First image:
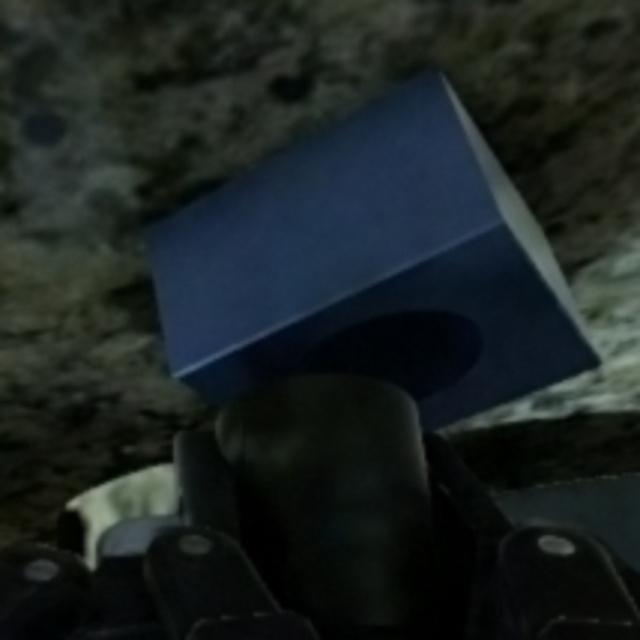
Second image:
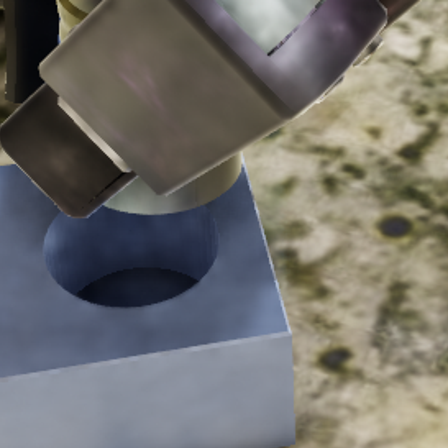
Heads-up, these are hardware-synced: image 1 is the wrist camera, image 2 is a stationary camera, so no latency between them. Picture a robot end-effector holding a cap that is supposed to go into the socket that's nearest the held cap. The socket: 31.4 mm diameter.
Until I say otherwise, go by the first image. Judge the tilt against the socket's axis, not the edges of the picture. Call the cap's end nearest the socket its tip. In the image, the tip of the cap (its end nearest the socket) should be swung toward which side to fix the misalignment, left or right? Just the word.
left

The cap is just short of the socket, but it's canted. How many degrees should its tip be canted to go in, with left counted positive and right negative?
+8°

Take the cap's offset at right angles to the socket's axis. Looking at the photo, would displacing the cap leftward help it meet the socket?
No

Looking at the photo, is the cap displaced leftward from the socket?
Yes
